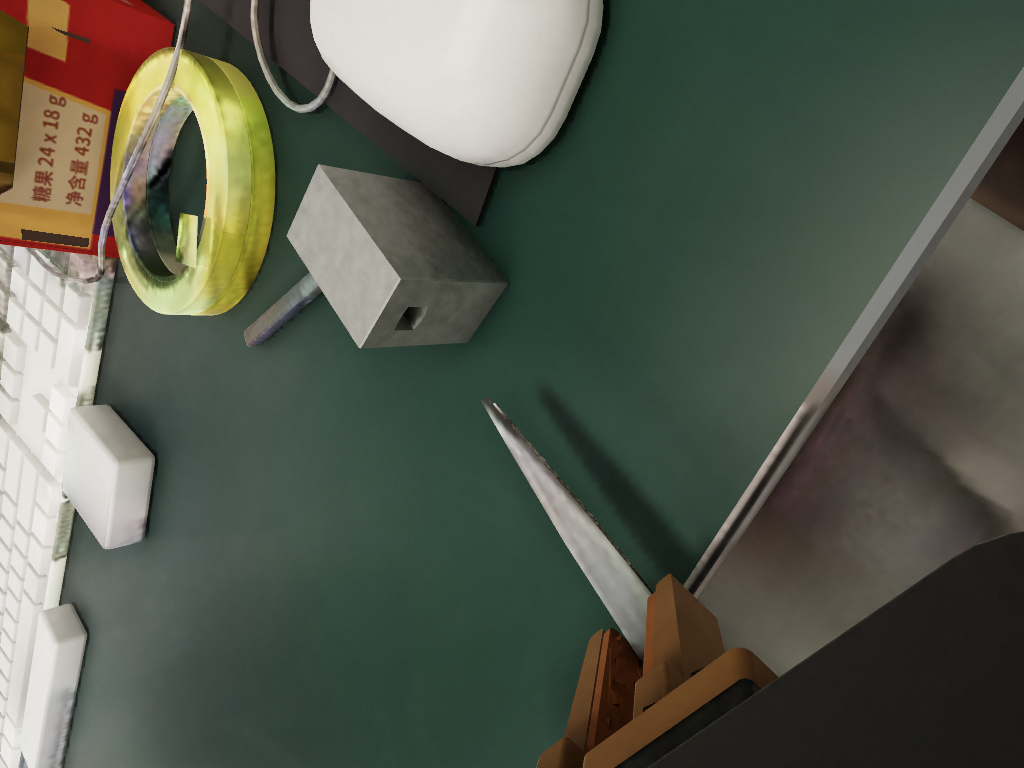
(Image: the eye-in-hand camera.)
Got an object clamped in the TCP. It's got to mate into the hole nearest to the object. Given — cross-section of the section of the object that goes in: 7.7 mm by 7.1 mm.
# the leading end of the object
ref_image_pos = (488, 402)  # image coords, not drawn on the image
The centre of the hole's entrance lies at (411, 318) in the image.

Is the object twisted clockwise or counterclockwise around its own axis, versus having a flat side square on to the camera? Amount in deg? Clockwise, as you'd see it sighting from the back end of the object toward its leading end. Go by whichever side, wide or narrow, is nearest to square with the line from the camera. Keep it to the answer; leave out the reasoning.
counterclockwise, 9 degrees
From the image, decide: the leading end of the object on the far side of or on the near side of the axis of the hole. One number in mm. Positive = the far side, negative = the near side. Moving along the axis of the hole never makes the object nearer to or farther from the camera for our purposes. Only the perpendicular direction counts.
2.1
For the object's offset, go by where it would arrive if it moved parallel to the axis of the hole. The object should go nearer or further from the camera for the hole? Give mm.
Nearer, 2.1 mm.
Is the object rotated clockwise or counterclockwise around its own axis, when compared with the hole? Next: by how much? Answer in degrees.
clockwise, 28 degrees
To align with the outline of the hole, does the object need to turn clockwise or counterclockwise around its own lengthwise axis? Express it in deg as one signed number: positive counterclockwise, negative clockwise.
28
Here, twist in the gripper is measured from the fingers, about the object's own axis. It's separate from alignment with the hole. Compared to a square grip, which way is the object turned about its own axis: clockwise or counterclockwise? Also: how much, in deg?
clockwise, 15 degrees
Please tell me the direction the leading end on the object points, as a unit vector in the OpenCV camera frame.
[-0.55, -0.73, 0.41]
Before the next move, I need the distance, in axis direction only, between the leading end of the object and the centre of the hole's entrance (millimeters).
31.5 mm
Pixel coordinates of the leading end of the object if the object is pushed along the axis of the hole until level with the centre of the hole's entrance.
(425, 314)
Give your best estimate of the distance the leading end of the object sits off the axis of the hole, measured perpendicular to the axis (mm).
4.2 mm
